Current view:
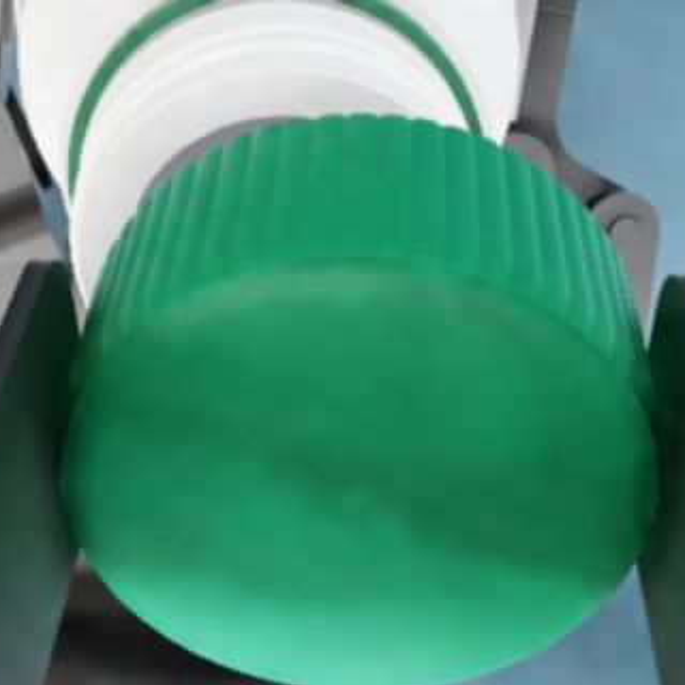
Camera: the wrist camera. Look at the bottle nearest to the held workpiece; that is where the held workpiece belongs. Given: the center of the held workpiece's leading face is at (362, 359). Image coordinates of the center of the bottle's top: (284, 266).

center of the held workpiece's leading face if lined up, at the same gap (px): (288, 333)
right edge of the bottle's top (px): (493, 244)
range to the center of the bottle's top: 10.6 cm
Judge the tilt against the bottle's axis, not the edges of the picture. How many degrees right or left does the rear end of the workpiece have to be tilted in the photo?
6° right.
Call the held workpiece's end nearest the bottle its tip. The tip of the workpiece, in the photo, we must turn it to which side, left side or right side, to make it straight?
left
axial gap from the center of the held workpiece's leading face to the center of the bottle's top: 10 mm
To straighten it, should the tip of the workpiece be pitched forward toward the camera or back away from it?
The tip should be pitched back away from the camera.
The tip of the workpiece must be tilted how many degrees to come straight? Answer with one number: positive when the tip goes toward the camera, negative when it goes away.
-3°
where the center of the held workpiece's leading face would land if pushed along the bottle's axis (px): (352, 292)
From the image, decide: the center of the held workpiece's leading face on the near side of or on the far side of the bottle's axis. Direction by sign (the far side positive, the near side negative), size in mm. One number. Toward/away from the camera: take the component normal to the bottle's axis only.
+3
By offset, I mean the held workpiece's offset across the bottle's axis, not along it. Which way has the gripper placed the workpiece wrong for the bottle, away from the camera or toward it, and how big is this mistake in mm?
Away from the camera, 3 mm.
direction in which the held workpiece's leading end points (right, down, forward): [0.03, -0.65, 0.76]
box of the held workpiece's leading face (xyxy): [92, 109, 636, 548]
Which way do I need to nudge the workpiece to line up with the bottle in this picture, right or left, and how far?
Left, 5 mm
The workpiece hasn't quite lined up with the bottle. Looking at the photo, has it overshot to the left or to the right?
It has overshot to the right.
